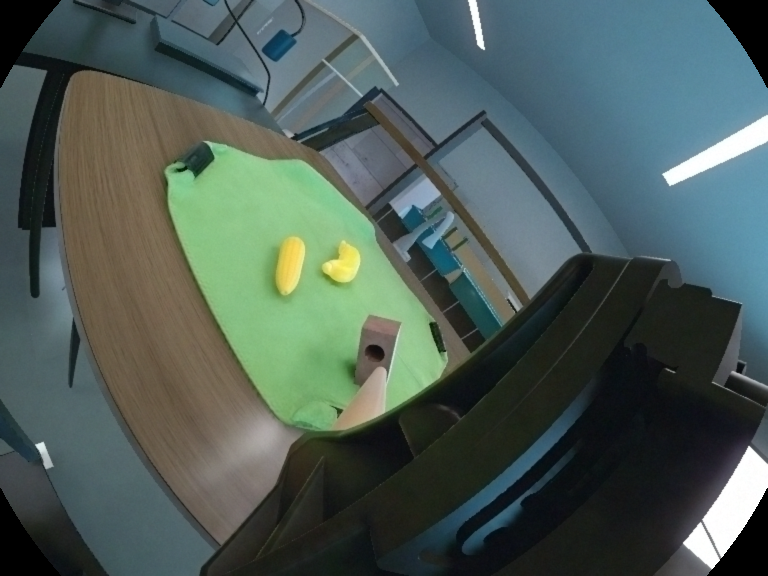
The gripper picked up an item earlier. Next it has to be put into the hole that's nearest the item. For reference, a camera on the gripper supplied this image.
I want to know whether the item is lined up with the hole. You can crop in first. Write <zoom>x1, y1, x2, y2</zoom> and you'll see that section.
<zoom>340, 300, 480, 440</zoom>
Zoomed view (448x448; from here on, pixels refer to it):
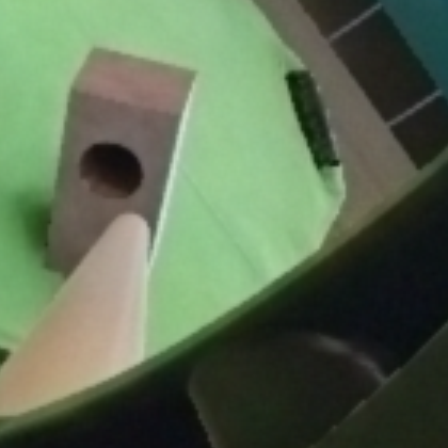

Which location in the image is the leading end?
(134, 218)

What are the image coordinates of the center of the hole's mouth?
(110, 171)

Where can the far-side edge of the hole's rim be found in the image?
(101, 196)

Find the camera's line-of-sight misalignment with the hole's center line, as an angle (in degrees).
34°

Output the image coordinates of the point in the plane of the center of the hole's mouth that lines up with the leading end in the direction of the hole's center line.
(157, 153)

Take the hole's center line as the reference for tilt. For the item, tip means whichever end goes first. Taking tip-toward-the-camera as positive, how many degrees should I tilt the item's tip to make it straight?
-16 degrees

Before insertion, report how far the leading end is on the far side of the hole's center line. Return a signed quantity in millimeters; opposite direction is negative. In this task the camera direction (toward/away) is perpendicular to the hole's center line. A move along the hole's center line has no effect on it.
-7.4

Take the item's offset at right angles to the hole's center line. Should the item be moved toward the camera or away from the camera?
away from the camera
